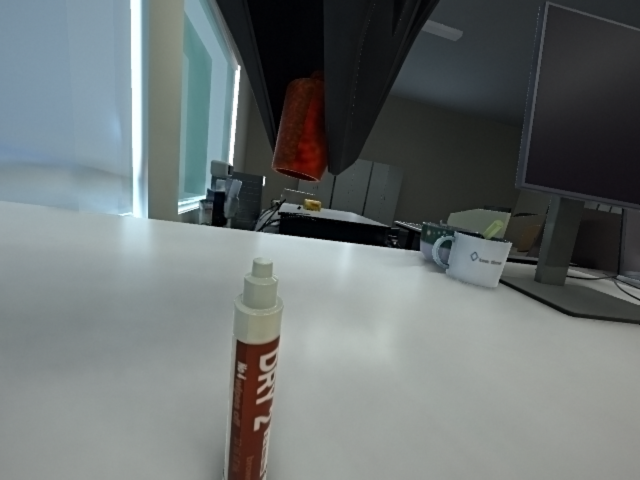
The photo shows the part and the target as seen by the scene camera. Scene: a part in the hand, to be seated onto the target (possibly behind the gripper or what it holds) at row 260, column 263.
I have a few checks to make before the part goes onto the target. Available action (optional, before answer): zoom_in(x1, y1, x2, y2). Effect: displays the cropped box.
zoom_in(180, 30, 460, 310)
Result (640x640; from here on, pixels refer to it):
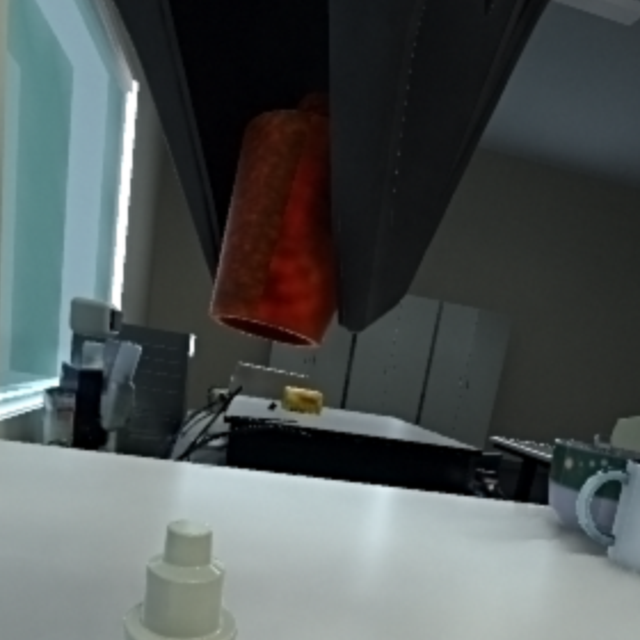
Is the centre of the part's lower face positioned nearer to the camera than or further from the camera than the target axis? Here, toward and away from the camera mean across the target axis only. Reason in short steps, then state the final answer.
Leading end at (266, 332), target at (189, 526)
Gap along the axis ≈ 29.2 mm
Pushed straight on, it lands at (236, 548)
Its miss has a component of 17.3 px nearer to the camera
Scale that way ≈ 2.39 px/mm
Offset = 17.3 / 2.39 = 7.2 mm
Answer: nearer
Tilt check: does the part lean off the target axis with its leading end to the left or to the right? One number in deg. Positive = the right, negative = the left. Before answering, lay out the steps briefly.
Leading end at (266, 332)
20 mm back along its center line: (304, 170)
If it were straight, that would be at (289, 160)
The difference has a component of 17.4 px to the right
At about 8.37 px/mm, that's 17.4 / 8.37 = 2.1 mm
Its upper end leans asin(2.1 / 20) = 6° that way, so its leading end points to the left
Answer: -6
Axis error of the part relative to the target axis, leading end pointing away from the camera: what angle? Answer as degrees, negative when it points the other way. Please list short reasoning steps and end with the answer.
Leading end at (266, 332)
20 mm back along its center line: (304, 170)
If it were straight, that would be at (289, 160)
The difference has a component of 5.0 px further from the camera
At about 2.92 px/mm, that's 5.0 / 2.92 = 1.7 mm
Its upper end leans asin(1.7 / 20) = 5° that way, so its leading end points nearer to the camera
Answer: -5
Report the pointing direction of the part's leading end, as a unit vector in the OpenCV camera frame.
[-0.25, 0.96, 0.11]
